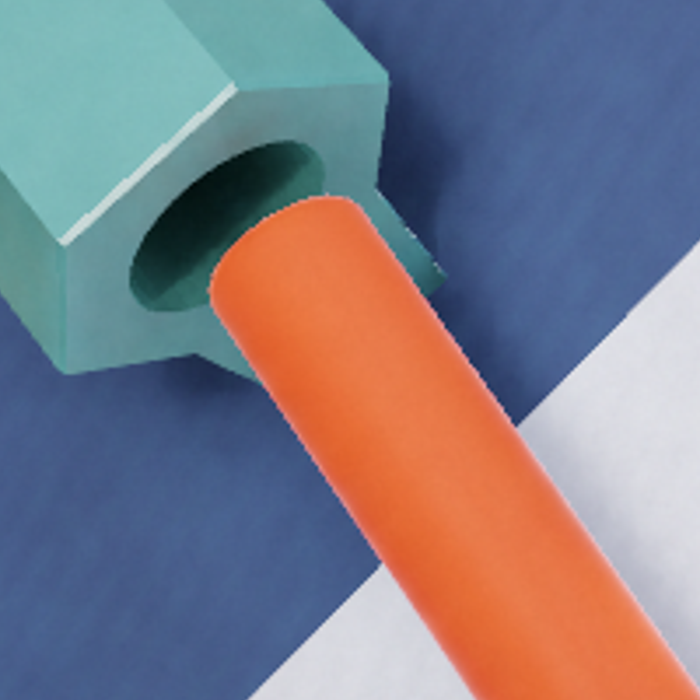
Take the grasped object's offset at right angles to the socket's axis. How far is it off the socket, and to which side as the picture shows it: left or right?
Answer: 2 mm to the right
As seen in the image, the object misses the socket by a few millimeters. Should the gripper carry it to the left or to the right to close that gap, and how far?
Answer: To the left, 2 mm
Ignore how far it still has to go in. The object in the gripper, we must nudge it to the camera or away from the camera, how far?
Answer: Away from the camera, 4 mm.
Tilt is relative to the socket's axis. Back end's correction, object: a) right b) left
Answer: a
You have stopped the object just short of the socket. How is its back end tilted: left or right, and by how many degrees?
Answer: Left, 5°
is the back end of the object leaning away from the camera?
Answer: yes
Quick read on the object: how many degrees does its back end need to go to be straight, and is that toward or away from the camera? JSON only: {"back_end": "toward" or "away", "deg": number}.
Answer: {"back_end": "toward", "deg": 3}
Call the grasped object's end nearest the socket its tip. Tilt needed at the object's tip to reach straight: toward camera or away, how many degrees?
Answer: Away, 3°
